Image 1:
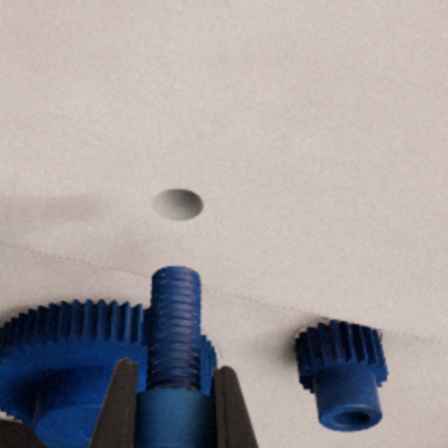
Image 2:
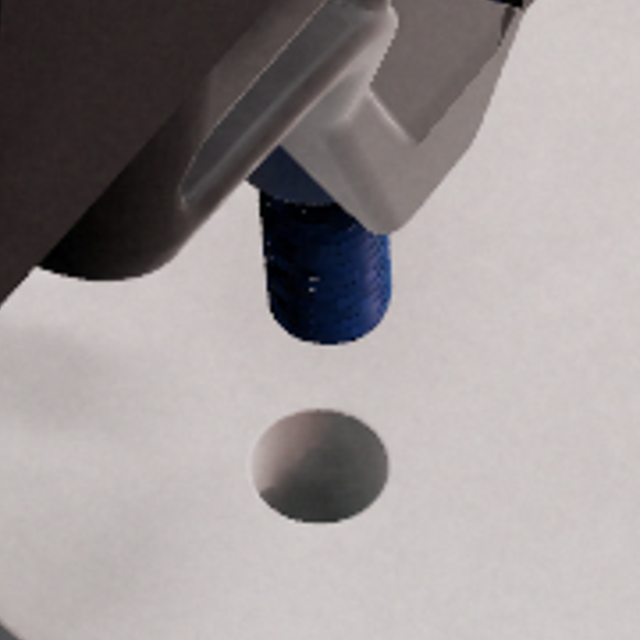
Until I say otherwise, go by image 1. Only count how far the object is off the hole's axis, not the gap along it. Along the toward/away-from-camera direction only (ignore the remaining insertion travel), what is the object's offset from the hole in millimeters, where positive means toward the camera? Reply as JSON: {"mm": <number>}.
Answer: {"mm": 1.8}

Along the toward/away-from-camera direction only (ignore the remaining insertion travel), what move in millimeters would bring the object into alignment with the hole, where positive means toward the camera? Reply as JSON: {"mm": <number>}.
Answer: {"mm": -1.8}

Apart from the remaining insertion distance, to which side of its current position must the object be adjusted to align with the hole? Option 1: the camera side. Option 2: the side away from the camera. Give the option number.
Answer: 2

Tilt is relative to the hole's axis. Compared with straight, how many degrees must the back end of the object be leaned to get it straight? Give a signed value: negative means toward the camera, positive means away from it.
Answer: -4°

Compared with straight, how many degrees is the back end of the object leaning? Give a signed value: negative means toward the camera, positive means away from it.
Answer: +4°

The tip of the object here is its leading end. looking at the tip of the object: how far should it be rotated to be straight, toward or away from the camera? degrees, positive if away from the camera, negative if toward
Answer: +4°
